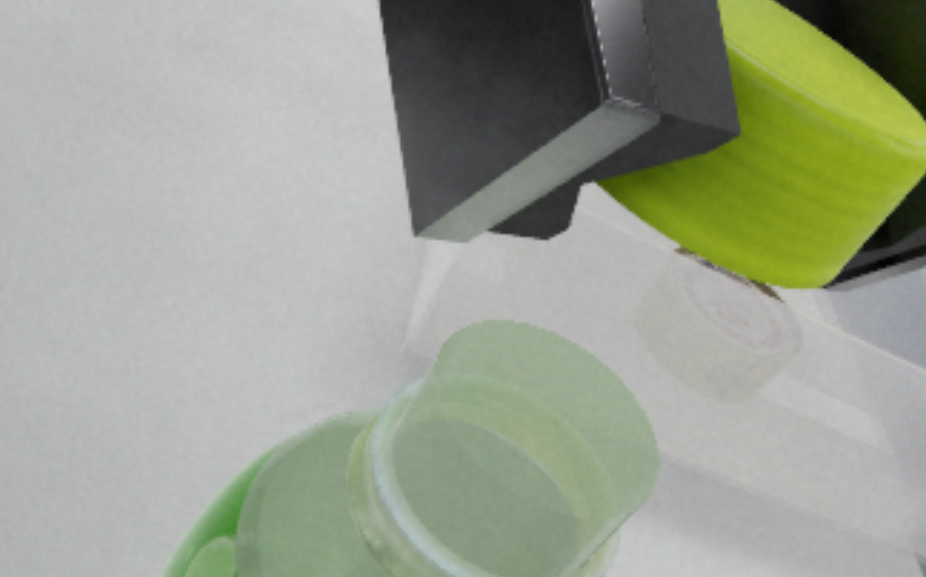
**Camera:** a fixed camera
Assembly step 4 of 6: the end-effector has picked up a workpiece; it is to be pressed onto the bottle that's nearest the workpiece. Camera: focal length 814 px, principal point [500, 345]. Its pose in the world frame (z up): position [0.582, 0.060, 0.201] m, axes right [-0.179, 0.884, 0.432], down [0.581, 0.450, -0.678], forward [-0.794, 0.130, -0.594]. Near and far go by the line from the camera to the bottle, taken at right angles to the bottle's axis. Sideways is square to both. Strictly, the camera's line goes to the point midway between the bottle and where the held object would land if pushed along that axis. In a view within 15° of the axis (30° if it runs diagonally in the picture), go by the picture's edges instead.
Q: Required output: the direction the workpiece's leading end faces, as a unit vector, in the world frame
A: [0.02, -0.01, -1.00]
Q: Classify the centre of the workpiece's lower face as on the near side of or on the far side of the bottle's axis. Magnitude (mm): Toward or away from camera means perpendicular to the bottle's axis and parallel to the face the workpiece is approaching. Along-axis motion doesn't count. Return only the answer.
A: far side, 5 mm
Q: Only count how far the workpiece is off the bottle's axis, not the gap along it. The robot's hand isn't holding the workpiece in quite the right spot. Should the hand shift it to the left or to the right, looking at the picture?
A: It should shift it to the right.
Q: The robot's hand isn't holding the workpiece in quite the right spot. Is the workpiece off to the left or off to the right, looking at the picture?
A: It's off to the left.
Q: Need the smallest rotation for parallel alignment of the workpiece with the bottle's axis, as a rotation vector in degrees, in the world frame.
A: [0, 1, 0]
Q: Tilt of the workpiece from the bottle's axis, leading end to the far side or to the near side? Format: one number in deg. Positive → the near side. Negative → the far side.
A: 1.1
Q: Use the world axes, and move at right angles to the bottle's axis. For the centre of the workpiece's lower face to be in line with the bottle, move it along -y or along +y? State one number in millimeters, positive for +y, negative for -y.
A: 1
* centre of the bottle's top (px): [551, 410]
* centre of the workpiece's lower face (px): [689, 169]
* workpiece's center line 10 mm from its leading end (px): [761, 68]
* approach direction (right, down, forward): [-0.43, 0.68, 0.59]
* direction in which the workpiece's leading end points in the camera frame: [-0.44, 0.69, 0.58]
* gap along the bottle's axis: 27 mm
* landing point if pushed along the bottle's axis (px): [546, 371]
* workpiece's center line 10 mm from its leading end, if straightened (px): [760, 68]
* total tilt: 1.1°
